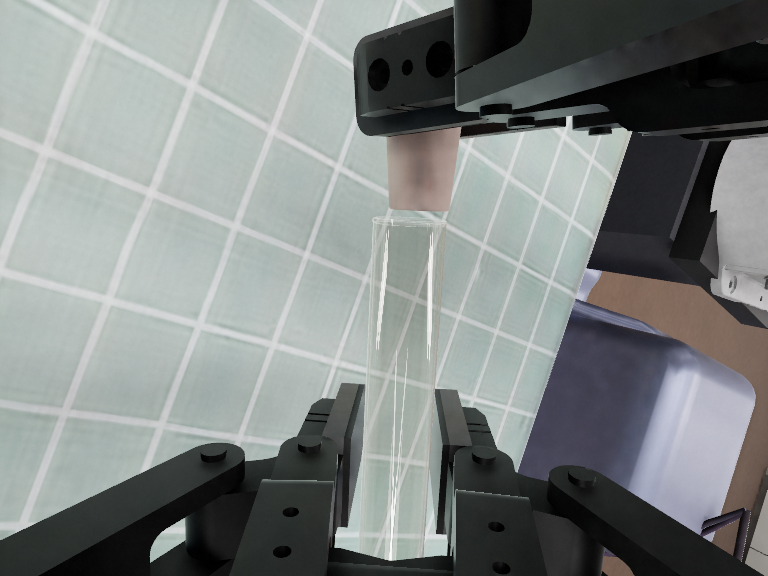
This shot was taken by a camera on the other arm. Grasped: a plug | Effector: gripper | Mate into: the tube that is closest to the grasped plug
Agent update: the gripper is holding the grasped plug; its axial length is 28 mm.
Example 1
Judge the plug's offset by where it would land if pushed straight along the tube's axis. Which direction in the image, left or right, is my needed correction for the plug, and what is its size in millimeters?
Left, 2.2 mm
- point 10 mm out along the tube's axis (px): (412, 179)
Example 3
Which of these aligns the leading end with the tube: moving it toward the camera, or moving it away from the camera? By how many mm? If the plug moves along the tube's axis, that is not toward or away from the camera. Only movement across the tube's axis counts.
Unclear from this view: somewhere between 5.0 mm toward and 16.0 mm away. A closer look or another angle would help.
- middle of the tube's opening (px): (409, 219)
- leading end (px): (419, 210)
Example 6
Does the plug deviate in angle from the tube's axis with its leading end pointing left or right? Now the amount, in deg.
0°
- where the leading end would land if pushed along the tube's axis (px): (418, 220)
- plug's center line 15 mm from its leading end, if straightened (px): (422, 149)
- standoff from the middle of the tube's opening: 2.5 mm
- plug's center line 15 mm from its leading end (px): (422, 149)
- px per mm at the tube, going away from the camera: 0.2
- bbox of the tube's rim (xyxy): [377, 217, 442, 221]
